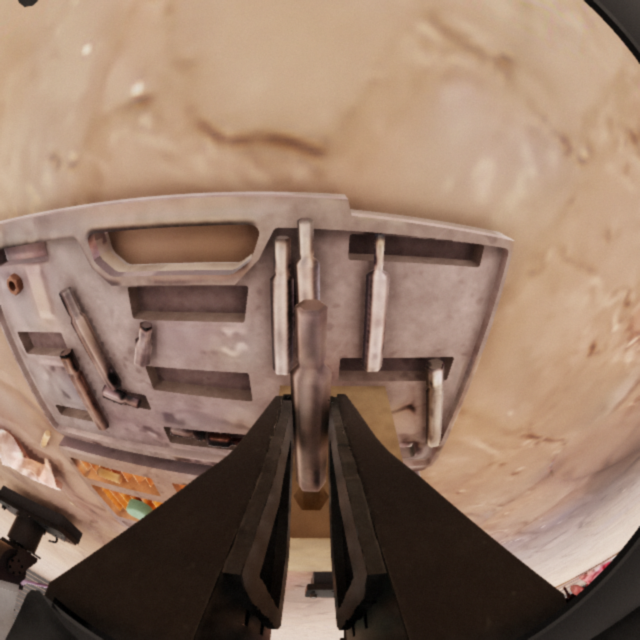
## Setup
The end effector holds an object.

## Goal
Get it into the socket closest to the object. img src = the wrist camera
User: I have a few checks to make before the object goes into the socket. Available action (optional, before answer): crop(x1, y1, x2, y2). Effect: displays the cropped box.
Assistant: crop(250, 360, 410, 520)
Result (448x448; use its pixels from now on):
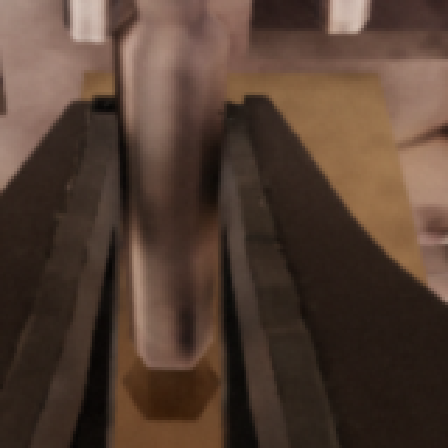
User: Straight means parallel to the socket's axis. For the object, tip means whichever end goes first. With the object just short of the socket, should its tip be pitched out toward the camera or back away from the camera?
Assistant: Back away from the camera
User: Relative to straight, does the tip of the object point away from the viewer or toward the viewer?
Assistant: toward
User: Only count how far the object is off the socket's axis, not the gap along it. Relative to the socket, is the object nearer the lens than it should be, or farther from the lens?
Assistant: Nearer
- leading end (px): (170, 341)
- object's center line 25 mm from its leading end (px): (170, 227)
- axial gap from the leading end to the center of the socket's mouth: 18.5 mm
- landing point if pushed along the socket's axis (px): (170, 401)
